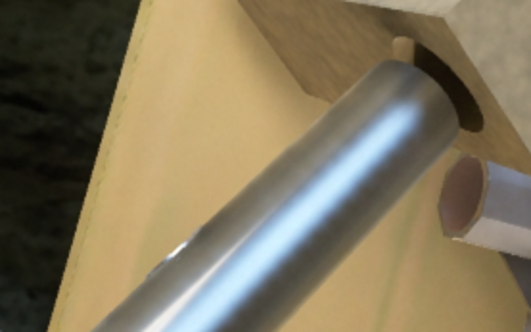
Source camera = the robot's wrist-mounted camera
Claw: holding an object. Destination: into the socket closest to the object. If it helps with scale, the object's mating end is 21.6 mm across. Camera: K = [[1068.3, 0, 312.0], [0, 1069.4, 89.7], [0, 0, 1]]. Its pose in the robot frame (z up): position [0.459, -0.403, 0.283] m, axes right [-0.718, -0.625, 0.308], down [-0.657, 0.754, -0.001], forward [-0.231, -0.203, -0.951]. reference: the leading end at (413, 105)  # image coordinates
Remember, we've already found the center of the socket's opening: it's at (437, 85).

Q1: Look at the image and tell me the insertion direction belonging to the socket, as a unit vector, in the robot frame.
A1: [-0.15, -0.99, 0.00]

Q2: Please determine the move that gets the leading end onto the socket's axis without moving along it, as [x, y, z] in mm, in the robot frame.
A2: [-0.3, 0.0, 0.1]

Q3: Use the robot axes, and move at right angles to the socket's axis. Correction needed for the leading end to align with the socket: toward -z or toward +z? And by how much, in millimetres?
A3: +z, 0.1 mm

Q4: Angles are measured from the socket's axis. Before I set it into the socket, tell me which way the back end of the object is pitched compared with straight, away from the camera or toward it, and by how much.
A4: Toward the camera by 18.6°

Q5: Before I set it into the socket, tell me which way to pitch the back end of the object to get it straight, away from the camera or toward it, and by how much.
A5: Away from the camera by 18.6°

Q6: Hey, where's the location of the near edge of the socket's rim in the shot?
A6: (452, 70)

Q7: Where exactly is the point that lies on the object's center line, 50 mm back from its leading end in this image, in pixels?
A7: (243, 275)

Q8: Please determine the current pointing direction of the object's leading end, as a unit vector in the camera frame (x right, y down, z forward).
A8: [0.63, -0.57, 0.53]

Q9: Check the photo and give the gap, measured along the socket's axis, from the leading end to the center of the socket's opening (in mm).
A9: 6.3 mm

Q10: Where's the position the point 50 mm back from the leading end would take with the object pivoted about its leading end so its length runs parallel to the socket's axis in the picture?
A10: (222, 283)

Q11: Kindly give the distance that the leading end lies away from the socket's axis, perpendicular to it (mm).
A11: 0.3 mm
